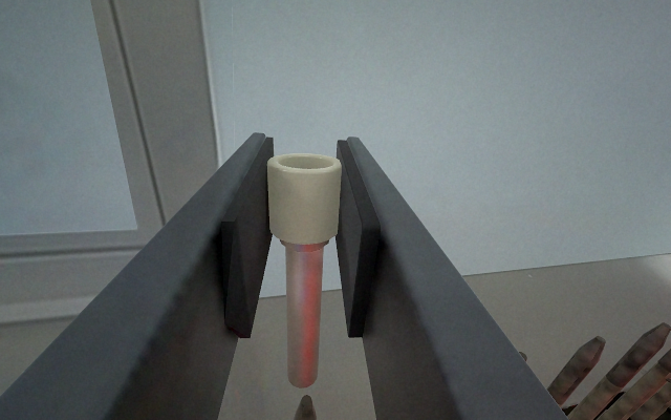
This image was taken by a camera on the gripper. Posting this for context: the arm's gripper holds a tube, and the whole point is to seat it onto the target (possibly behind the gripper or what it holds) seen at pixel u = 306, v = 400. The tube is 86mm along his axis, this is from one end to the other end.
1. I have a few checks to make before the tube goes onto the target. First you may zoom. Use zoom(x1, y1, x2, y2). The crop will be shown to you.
zoom(250, 290, 380, 420)
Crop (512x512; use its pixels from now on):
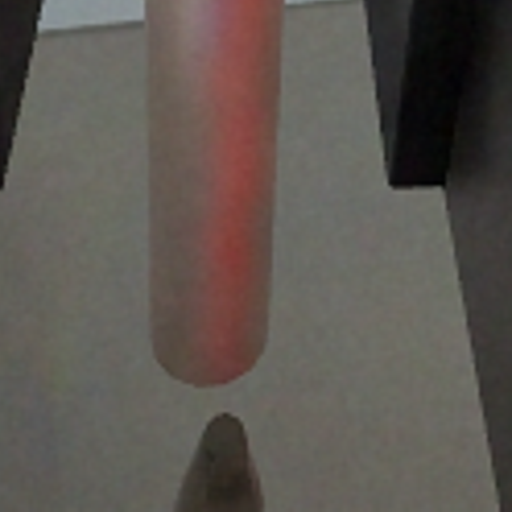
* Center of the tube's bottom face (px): (209, 329)
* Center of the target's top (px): (225, 435)
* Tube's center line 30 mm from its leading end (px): (213, 103)
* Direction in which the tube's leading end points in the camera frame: [-0.06, 0.92, 0.39]
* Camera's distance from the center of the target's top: 12.8 cm
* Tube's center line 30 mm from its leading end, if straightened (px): (222, 125)
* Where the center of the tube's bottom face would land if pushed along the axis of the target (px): (209, 339)
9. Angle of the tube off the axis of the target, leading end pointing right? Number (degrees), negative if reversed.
2
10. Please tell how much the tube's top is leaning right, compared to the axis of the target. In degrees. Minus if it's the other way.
-2
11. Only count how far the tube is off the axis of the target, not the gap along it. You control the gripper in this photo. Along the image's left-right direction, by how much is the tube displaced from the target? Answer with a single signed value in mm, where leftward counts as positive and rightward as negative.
+2.2 mm
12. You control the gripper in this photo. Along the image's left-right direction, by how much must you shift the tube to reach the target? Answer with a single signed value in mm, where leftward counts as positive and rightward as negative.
-2.2 mm
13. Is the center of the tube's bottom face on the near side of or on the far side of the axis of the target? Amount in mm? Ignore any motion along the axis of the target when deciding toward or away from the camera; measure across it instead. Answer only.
Far side, 9.1 mm
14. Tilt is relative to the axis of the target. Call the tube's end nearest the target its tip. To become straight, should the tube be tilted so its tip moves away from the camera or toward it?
It should be tilted so its tip moves away from the camera.
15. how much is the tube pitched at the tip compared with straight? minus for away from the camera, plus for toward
+5°
